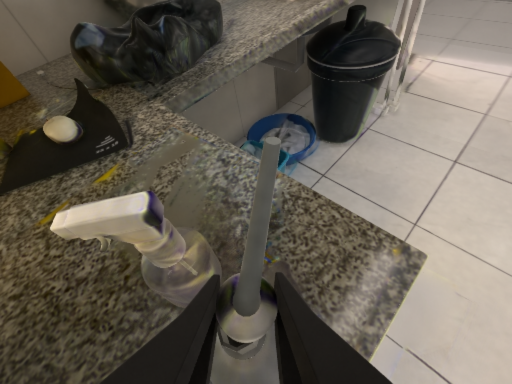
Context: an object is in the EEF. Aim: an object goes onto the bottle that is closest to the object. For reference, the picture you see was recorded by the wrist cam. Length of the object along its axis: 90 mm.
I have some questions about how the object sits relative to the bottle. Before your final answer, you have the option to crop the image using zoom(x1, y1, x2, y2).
zoom(160, 200, 310, 350)
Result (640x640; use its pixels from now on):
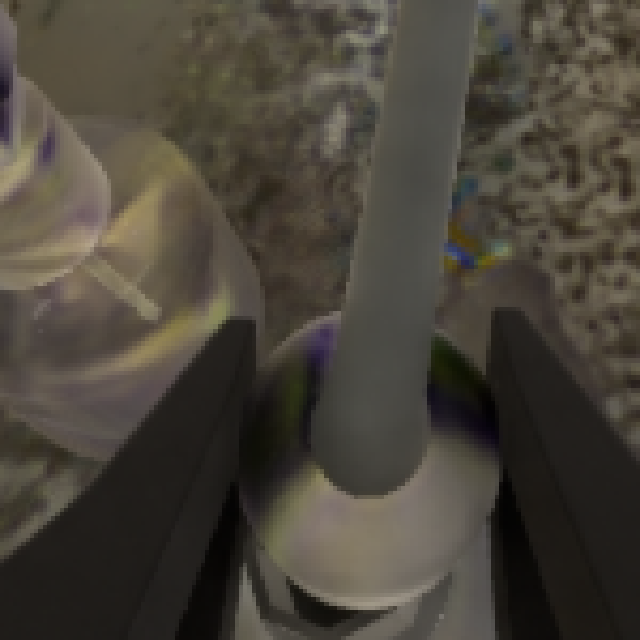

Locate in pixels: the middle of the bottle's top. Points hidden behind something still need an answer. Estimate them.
(328, 535)

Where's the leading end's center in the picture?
(368, 473)

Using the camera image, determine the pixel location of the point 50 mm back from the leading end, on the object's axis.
(373, 359)

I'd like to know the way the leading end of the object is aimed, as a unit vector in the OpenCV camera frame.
[-0.04, 0.56, 0.83]

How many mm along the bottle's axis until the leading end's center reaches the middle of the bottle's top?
Hard to tell from nearly end-on: probably 0 to 14 mm. A side view would help.

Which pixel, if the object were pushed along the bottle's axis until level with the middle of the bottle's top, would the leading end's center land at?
(374, 482)

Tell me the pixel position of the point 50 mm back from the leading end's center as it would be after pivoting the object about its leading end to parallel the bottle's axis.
(259, 307)

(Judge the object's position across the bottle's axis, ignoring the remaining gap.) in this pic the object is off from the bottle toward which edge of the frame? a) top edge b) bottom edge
a

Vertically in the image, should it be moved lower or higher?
Lower

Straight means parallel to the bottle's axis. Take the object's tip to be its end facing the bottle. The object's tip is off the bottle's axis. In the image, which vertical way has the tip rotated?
Up

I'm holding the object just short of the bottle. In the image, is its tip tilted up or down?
Up

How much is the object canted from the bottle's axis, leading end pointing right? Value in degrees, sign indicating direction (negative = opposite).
-9

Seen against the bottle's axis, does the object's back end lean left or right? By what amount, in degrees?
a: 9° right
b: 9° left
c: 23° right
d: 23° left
a
